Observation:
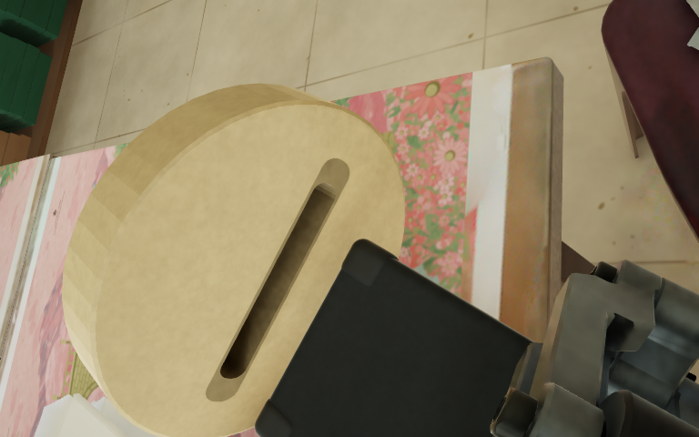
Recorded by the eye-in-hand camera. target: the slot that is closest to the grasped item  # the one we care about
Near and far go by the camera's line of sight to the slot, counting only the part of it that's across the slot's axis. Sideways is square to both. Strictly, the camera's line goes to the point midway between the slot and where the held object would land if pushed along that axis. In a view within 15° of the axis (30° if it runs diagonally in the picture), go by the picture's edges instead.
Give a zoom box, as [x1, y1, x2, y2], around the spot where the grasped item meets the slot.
[90, 77, 450, 437]
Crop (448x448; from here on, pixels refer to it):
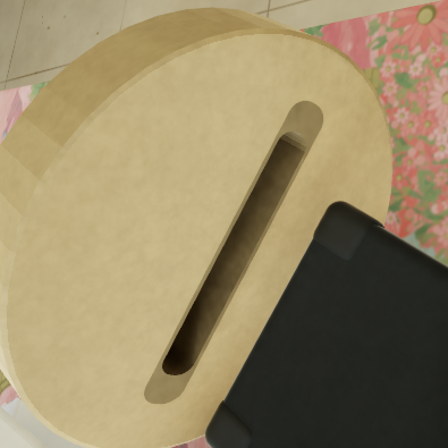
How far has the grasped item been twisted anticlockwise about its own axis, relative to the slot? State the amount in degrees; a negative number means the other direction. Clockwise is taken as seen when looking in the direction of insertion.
-1
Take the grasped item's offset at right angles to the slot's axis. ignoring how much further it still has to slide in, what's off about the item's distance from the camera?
it's too far
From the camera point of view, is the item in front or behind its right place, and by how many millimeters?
Behind, 8 mm
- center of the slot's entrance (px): (235, 255)
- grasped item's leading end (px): (271, 318)
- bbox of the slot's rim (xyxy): [156, 126, 311, 376]
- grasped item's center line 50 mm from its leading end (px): (396, 419)
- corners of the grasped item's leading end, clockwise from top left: (328, 197), (343, 204), (217, 434), (198, 434)
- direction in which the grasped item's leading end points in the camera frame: [-0.67, -0.38, 0.64]
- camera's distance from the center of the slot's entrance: 22.6 cm
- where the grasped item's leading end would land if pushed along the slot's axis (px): (232, 286)
